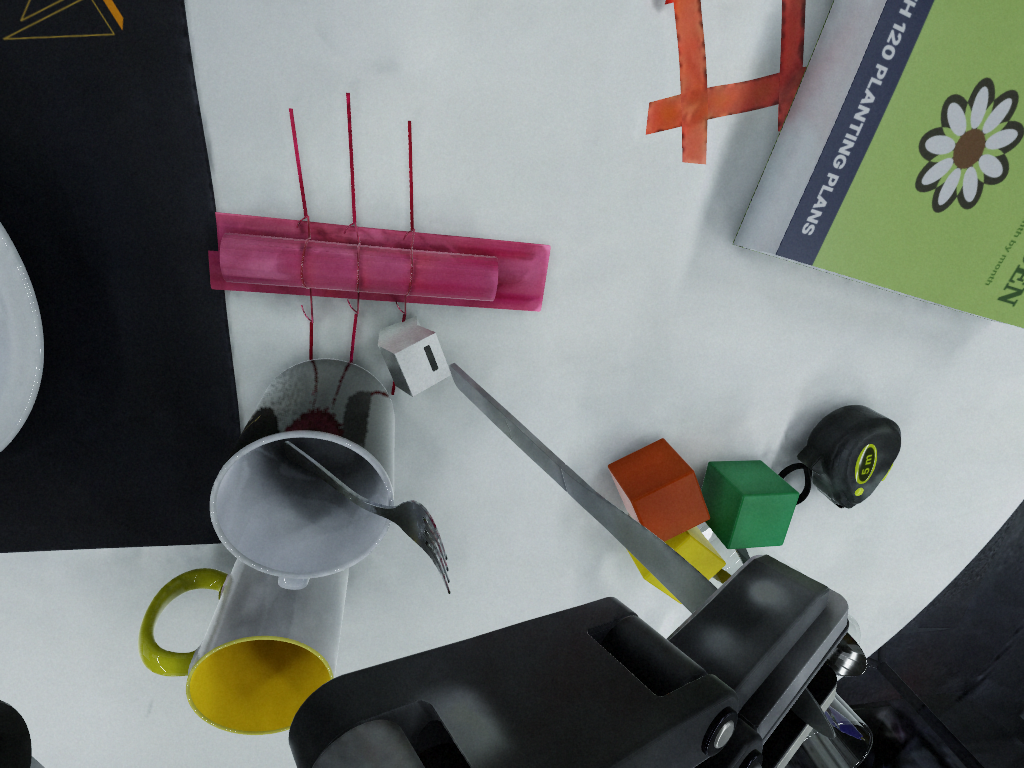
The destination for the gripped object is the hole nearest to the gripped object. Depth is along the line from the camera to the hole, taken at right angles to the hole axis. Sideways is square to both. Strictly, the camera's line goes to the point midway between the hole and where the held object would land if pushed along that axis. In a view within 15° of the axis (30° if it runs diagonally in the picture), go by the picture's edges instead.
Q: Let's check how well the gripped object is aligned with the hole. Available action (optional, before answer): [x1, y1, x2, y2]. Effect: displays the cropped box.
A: [410, 320, 570, 480]
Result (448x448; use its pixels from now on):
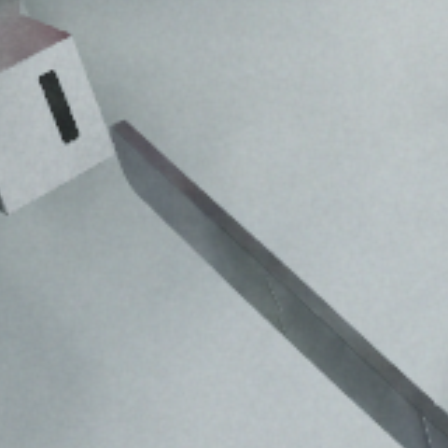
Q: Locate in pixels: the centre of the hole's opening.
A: (59, 107)
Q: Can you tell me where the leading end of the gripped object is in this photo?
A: (123, 150)
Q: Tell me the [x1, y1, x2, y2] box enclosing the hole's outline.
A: [37, 68, 81, 146]
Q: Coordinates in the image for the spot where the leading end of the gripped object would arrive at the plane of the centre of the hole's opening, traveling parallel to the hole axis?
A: (51, 114)
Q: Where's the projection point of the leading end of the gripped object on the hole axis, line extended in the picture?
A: (131, 143)
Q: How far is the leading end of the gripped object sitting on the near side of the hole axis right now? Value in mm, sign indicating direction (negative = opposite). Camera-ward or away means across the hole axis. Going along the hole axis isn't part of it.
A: 0.9
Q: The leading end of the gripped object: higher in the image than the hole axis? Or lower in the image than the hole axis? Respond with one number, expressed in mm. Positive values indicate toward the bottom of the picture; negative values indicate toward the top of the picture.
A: 2.0
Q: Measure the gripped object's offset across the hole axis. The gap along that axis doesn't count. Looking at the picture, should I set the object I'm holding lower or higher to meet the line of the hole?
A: higher
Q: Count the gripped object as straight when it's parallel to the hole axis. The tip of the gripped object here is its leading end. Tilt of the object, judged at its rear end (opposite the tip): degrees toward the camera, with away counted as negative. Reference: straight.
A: 5°
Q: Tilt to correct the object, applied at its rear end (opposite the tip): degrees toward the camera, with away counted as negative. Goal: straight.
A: -5°
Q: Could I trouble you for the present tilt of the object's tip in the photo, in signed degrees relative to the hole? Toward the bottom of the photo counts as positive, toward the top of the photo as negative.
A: -7°
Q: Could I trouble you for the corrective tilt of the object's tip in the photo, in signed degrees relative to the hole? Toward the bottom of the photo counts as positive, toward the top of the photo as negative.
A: +7°
